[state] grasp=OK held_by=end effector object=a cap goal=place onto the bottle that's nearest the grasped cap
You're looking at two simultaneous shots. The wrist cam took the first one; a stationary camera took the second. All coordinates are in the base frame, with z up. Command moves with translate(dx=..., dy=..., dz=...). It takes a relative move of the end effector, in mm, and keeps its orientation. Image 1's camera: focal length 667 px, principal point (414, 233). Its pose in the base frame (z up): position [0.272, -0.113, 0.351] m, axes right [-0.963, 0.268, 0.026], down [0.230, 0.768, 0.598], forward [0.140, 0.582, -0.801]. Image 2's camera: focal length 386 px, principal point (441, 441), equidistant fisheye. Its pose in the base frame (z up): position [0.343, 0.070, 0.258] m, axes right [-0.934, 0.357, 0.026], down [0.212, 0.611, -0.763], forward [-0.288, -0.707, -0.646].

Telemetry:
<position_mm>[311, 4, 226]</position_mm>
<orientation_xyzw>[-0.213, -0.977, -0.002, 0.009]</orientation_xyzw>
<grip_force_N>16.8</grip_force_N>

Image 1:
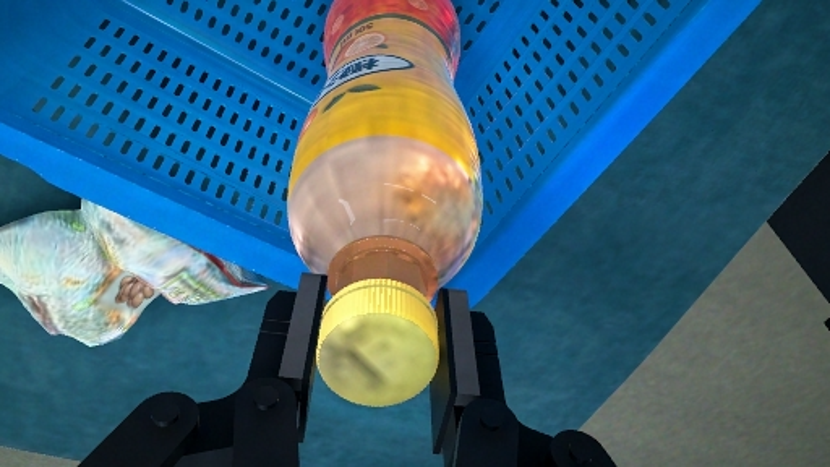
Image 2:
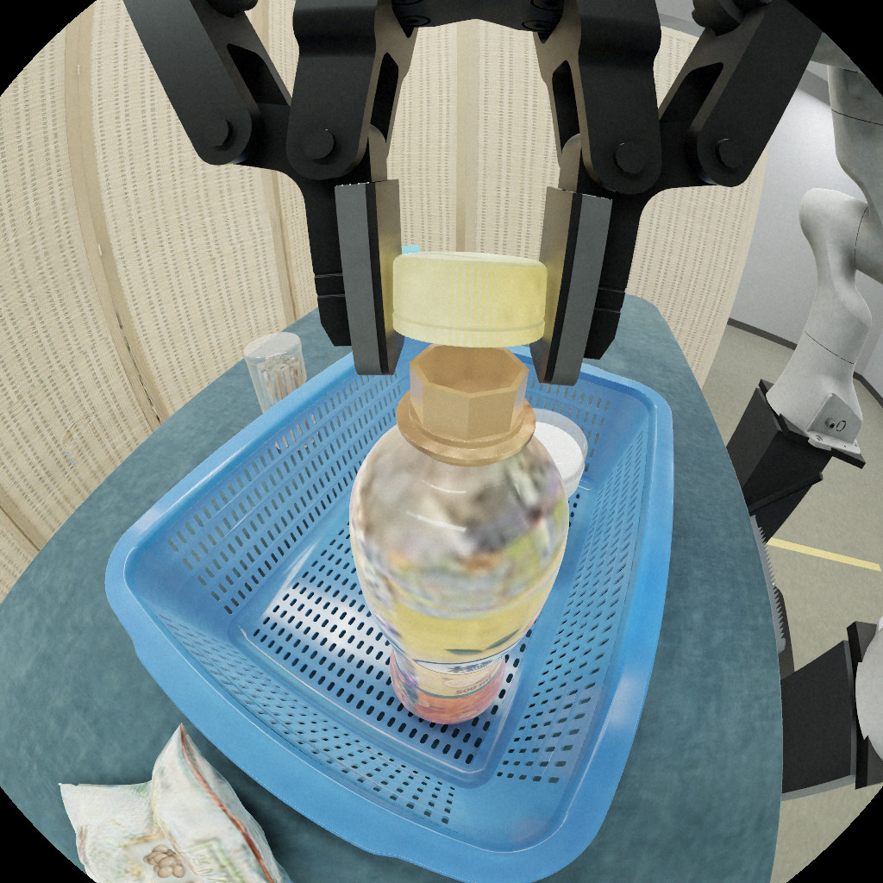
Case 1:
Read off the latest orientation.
[-0.213, -0.977, -0.002, 0.009]
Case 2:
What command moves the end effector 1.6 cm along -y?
translate(dx=0, dy=-16, dz=0)
